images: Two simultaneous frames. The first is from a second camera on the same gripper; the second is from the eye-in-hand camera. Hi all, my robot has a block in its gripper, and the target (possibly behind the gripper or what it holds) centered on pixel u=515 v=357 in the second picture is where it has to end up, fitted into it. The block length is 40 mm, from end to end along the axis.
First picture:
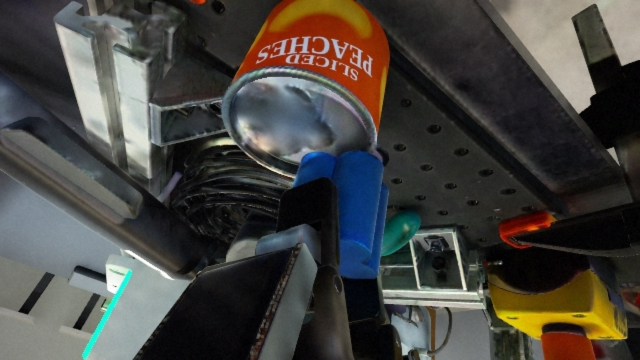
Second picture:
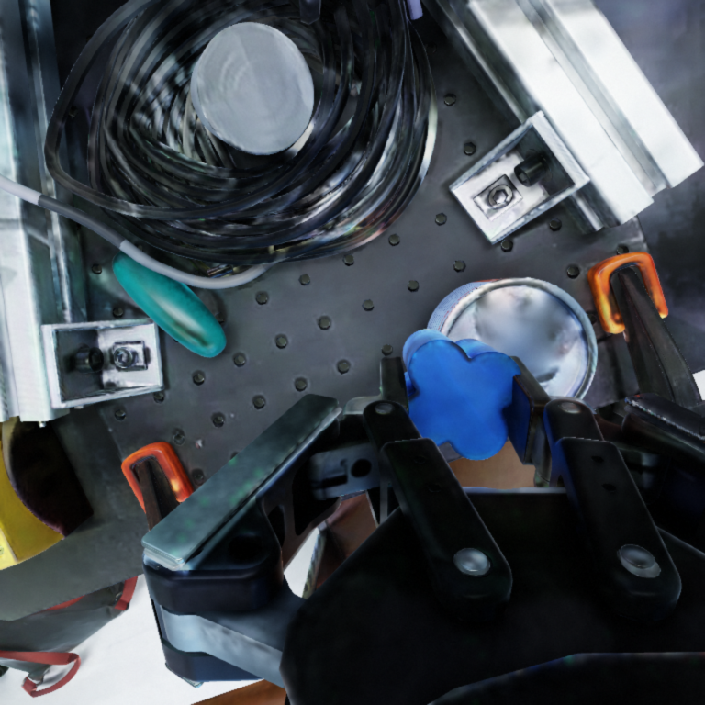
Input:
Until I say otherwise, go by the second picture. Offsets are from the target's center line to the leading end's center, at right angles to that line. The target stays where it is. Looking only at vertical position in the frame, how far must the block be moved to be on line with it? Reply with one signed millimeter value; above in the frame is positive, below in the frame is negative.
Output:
+8.3 mm

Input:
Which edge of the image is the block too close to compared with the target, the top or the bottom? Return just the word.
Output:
bottom

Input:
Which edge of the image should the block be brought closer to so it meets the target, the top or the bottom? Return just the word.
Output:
top

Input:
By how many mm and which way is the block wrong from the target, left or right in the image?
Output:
29.3 mm left

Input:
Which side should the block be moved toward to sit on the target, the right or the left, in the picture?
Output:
right

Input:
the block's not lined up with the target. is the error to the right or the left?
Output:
to the left
